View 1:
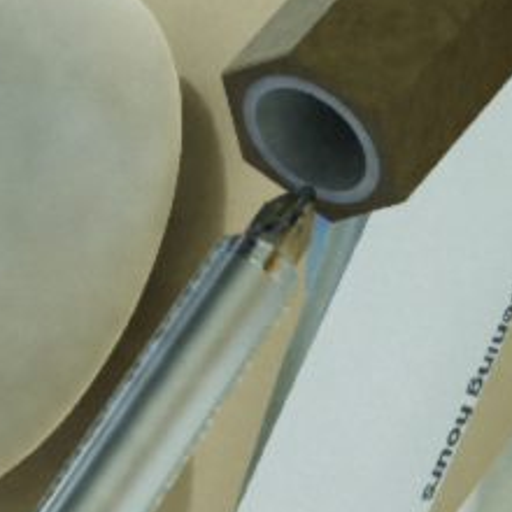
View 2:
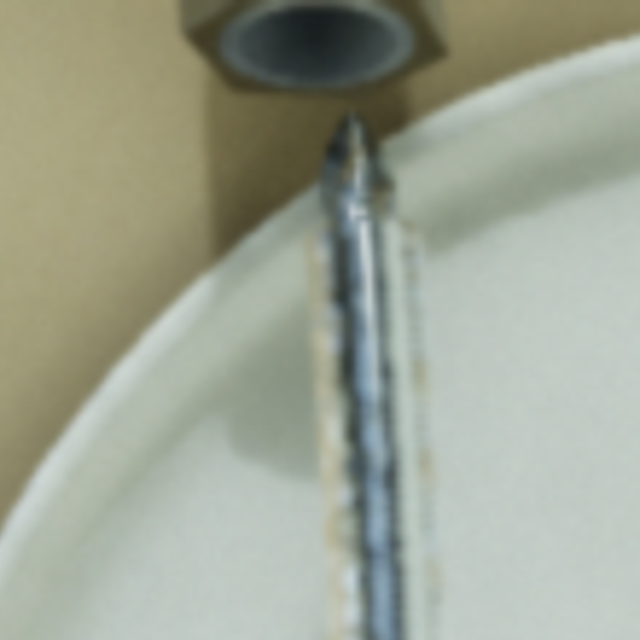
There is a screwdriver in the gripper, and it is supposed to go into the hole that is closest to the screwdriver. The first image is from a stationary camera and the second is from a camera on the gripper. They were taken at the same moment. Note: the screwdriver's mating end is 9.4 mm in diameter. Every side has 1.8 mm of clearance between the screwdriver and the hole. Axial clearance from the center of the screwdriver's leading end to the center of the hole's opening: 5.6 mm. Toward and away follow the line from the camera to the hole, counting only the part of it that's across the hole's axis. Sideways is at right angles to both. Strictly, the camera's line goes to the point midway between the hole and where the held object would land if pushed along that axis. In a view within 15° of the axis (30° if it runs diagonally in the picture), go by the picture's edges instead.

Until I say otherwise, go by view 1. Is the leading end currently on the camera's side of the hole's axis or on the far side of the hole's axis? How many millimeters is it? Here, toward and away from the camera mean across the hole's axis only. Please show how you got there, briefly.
View 1: leading end at (311, 187), hole at (310, 139)
View 2: leading end at (351, 114), hole at (317, 43)
Let g be the gap along the axis, d the offset away from view 1's camera, and s the offset to the right in view 1
s ≈ 3.1 mm
In view 1 it looks 3.4 mm out along the axis: 0.81 g + 0.58 d = 3.4
In view 2 it looks 2.3 mm across the axis (right is positive): -0.99 d + 0.12 s = 2.3
Solving: g = 5.6 mm, d = -1.9 mm
Answer: Camera's side, 1.9 mm
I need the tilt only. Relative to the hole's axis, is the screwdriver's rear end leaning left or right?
Right
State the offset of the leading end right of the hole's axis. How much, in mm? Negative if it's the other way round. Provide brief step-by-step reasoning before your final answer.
Leading end at (311, 187), hole at (310, 139)
Gap along the axis ≈ 5.6 mm
Pushed straight in, it lands at (342, 152)
Its miss has a component of 32.0 px right
Scale that way ≈ 10.2 px/mm
Offset = 32.0 / 10.2 = 3.1 mm
Answer: +3.1
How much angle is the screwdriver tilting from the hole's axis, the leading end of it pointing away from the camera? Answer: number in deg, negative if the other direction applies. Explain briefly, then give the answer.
Leading end at (311, 187)
30 mm back along its center line: (165, 404)
If it were straight, that would be at (141, 383)
The difference has a component of 0.7 px away from the camera
At about 5.7 px/mm, that's 0.7 / 5.7 = 0.1 mm
Its rear end leans asin(0.1 / 30) = 0° that way
Answer: 0
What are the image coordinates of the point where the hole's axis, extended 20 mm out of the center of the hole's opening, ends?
(199, 267)
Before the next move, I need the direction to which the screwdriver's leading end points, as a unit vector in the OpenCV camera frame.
[0.47, -0.69, 0.55]
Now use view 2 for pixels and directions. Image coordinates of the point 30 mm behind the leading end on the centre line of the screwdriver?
(377, 449)
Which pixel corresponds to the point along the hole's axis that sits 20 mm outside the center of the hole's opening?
(333, 250)
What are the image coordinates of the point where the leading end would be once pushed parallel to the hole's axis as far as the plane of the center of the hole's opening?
(346, 59)
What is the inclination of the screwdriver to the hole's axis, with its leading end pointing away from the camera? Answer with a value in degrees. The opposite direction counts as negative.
-6
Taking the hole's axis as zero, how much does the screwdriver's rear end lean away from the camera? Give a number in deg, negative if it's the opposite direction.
+6
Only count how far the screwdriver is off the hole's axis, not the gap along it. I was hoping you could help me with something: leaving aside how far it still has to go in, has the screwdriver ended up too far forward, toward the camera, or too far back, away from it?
back
